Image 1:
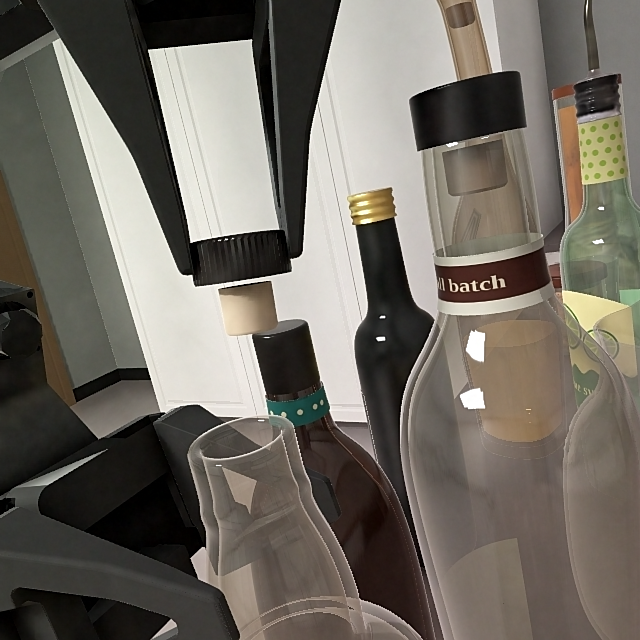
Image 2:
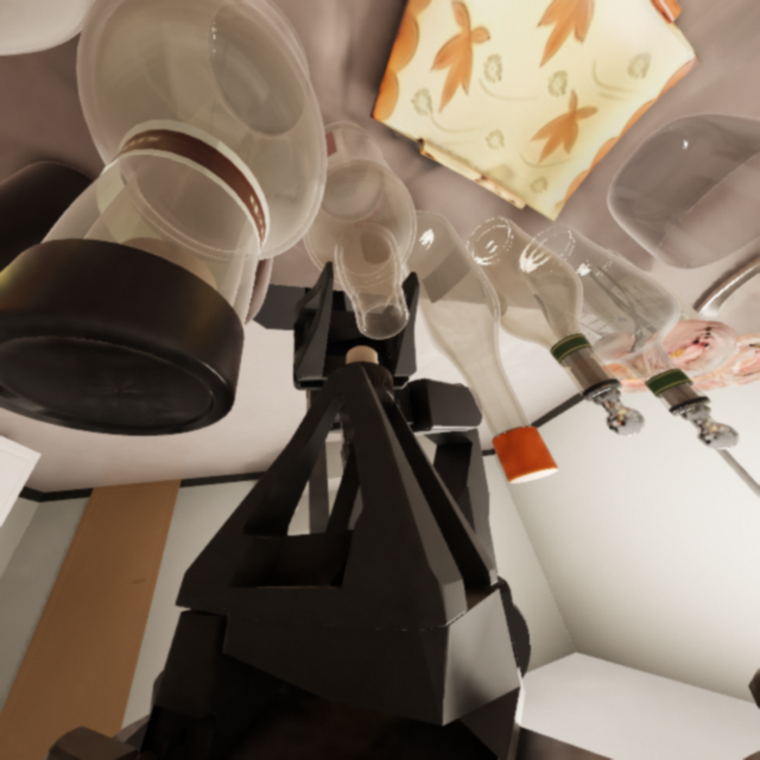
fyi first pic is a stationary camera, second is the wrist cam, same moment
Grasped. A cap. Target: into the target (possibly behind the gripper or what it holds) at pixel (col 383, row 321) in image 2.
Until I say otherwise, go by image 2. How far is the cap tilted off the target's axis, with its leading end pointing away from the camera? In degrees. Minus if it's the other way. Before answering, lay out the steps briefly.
If it were straight, the cap would be seen about 51° from end-on
It's seen about 49° from end-on
Its rear end leans 51 - 49 = 2° closer to the camera, so its leading end points farther from the camera
=> 2

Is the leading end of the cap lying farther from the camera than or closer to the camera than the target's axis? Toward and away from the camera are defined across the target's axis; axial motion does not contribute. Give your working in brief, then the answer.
Image 2: leading end at (362, 355), target at (383, 321)
Image 1: leading end at (252, 331), target at (240, 437)
Let g be the gap along the axis, d the offset away from image 2's camera, and s the offset to the right in image 2
s ≈ -15.0 mm
In image 2 it looks 13.3 mm out along the axis: 0.7 g + 0.71 d + 0.05 s = 13.3
In image 1 it looks 11.0 mm across the axis (right is positive): -0.92 d - 0.39 s = 11.0
Solving: g = 25.7 mm, d = -5.6 mm
=> Closer

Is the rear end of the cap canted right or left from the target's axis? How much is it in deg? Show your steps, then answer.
Leading end at (362, 355)
10 mm back along its center line: (362, 371)
If it were straight, that would be at (364, 371)
The difference has a component of 2.6 px left
At about 2.1 px/mm, that's 2.6 / 2.1 = 1.2 mm
Its rear end leans asin(1.2 / 10) = 7° that way, so its leading end points right
=> 7 deg left

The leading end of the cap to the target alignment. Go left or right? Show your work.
Leading end at (362, 355), target at (383, 321)
Gap along the axis ≈ 25.8 mm
Pushed straight in, it lands at (355, 319)
Its miss has a component of 26.7 px left
Scale that way ≈ 1.79 px/mm
Offset = 26.7 / 1.79 = 14.9 mm
=> Right
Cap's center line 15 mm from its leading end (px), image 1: (243, 279)
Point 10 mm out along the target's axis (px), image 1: (231, 404)
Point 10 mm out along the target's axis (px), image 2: (386, 333)
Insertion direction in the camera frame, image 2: [-0.17, -0.82, 0.55]
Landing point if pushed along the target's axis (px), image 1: (272, 412)

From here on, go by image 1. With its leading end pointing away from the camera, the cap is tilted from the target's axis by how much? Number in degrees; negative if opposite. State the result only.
-6
